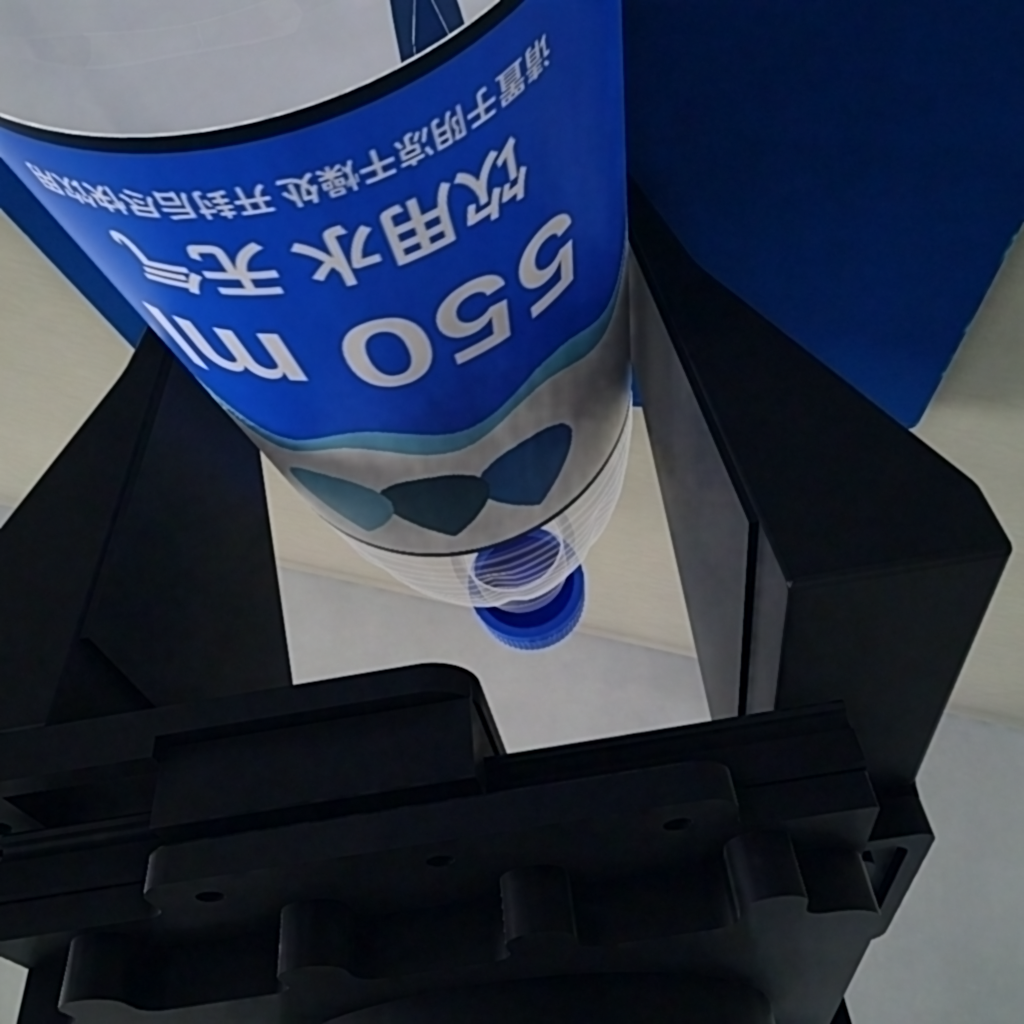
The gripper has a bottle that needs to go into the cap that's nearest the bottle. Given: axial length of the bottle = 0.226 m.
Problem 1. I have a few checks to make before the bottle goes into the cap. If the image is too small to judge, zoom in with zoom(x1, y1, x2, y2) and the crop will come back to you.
zoom(360, 380, 690, 710)
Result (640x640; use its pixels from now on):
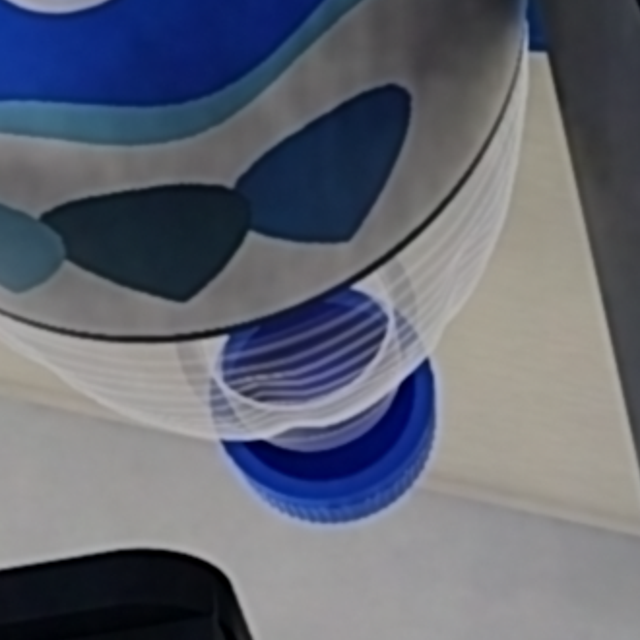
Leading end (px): (311,363)
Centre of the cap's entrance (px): (320,390)
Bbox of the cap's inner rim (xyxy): [228, 303, 414, 480]
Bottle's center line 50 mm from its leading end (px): (255,222)
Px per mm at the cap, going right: 7.2
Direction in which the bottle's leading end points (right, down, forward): [0.13, 0.37, 0.92]
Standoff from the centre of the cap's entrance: 1.7 mm
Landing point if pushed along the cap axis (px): (312,368)
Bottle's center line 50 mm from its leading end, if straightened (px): (260,217)
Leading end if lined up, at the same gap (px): (319,386)

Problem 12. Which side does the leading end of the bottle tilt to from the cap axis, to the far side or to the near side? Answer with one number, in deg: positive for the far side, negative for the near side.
+1

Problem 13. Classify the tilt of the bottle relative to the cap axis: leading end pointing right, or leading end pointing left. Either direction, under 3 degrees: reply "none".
none

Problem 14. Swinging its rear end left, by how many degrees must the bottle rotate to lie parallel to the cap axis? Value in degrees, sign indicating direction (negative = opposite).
-1

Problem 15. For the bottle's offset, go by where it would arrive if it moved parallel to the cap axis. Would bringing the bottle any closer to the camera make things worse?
No
